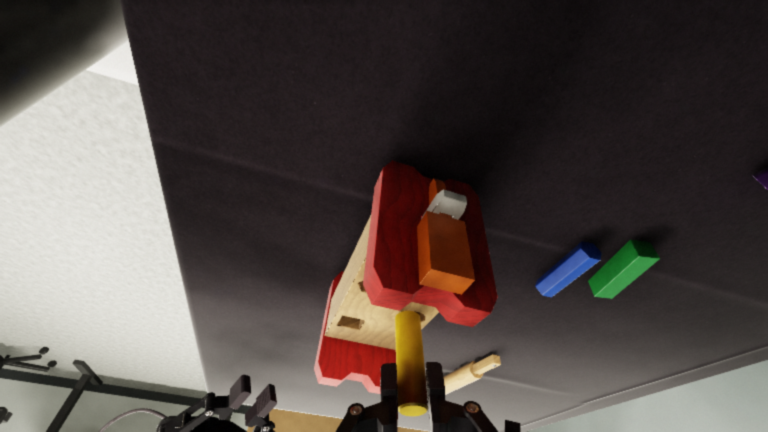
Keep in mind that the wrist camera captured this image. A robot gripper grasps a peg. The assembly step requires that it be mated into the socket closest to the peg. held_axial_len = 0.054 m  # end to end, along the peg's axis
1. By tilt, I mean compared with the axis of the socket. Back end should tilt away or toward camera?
away
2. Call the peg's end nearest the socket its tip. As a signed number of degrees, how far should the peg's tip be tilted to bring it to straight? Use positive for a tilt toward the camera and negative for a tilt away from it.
+7.0°
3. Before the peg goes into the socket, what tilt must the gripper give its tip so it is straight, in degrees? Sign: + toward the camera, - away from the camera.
+7.0°
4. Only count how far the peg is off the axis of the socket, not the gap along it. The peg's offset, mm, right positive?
-3.2 mm
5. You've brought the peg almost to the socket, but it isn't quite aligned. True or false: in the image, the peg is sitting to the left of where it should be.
True
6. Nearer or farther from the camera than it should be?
nearer
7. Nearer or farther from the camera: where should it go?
farther
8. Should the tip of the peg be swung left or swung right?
It should be swung right.
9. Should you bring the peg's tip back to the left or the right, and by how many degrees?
The right, 3.7°
